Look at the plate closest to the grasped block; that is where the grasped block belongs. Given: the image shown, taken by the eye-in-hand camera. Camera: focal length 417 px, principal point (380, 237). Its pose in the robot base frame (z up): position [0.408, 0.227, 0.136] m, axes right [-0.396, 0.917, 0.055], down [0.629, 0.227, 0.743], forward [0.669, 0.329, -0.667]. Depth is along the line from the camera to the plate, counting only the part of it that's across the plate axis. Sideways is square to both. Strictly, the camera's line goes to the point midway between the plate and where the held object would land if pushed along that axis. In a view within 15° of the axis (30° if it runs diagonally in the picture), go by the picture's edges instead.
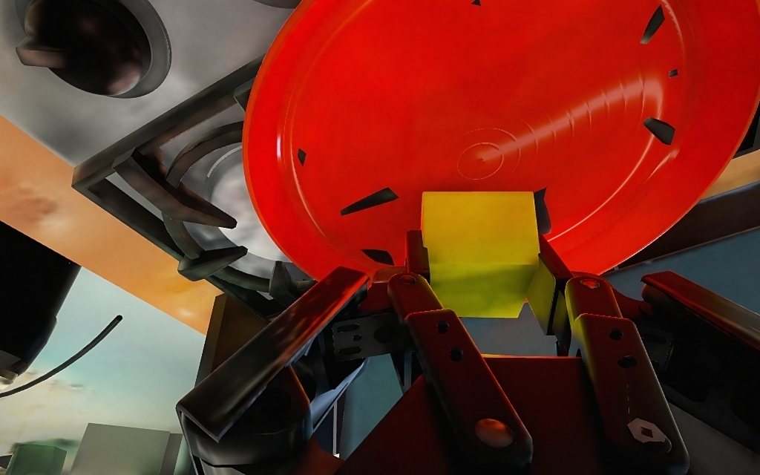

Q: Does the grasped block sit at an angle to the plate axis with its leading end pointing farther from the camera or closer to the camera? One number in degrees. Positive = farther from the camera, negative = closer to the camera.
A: -1

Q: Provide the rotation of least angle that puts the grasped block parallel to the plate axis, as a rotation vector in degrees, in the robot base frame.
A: [-4, -5, 0]

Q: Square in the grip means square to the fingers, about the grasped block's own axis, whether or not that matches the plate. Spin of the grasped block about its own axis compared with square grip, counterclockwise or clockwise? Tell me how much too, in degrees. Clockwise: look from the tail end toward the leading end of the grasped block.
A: 0°

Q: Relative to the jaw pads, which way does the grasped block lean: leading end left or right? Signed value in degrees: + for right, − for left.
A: 0

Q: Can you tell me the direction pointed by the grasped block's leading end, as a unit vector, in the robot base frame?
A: [-0.09, 0.06, -0.99]

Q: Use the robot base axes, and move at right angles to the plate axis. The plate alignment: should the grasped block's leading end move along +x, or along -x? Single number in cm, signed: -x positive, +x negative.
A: 1.61

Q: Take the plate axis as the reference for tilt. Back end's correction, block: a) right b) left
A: a

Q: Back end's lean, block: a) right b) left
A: b

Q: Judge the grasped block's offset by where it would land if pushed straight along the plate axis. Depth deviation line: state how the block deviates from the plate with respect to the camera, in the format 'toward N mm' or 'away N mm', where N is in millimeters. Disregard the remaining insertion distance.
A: away 11.9 mm

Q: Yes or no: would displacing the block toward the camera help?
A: Yes

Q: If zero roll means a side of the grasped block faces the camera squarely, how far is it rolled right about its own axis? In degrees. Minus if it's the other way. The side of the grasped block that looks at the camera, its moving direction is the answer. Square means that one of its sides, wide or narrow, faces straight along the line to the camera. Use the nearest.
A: 11

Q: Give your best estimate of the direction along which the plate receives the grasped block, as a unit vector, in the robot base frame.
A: [0.00, 0.00, -1.00]

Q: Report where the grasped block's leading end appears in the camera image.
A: (470, 225)

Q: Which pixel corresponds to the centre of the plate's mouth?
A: (488, 186)

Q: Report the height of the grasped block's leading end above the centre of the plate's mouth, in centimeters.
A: 0.61

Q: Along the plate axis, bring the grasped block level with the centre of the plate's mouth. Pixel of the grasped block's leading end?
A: (467, 215)

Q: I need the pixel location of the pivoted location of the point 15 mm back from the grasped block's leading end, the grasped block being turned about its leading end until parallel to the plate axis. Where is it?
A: (478, 254)

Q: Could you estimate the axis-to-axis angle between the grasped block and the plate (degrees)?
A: 6
